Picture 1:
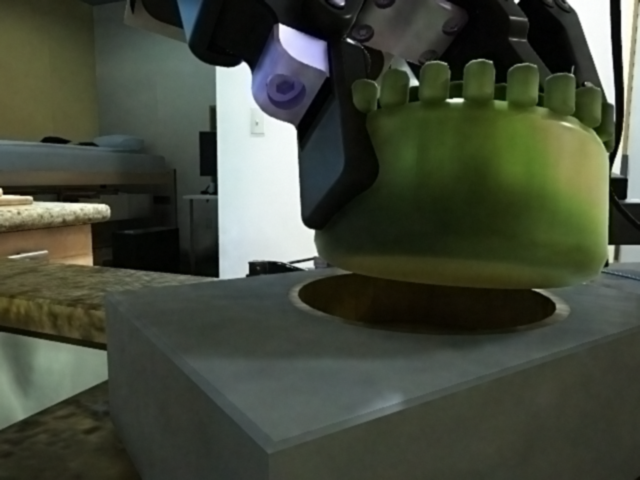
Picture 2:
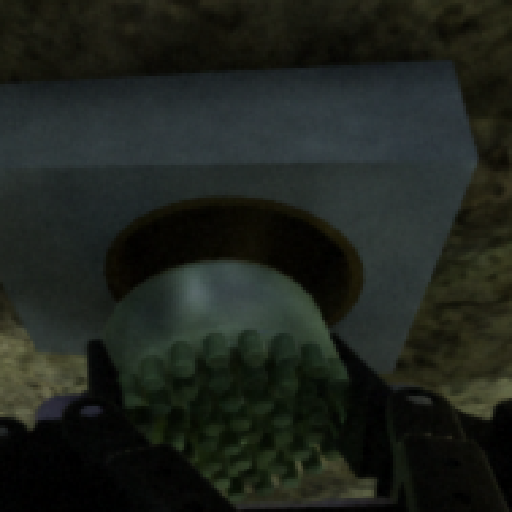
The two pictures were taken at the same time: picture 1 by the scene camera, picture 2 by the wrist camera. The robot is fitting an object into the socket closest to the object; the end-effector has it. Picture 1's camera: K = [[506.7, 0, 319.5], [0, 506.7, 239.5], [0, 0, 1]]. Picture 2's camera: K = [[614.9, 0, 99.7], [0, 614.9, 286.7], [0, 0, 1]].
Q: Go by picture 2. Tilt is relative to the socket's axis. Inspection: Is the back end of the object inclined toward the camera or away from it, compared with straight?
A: The back end is inclined 11° toward the camera.
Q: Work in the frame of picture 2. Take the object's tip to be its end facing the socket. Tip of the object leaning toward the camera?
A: No
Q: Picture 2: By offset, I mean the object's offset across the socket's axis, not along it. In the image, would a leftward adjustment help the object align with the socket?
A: No
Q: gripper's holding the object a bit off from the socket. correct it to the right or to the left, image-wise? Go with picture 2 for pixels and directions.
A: to the right
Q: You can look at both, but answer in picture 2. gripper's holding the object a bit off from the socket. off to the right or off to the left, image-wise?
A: to the left
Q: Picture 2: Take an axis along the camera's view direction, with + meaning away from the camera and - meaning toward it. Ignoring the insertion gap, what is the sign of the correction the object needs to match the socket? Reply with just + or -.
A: -
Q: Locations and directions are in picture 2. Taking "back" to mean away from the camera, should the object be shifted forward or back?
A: forward
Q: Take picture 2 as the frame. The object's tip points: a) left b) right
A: a
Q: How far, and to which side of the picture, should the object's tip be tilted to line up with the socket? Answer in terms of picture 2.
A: 13° to the right
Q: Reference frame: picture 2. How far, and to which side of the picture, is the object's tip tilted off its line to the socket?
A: 13° to the left
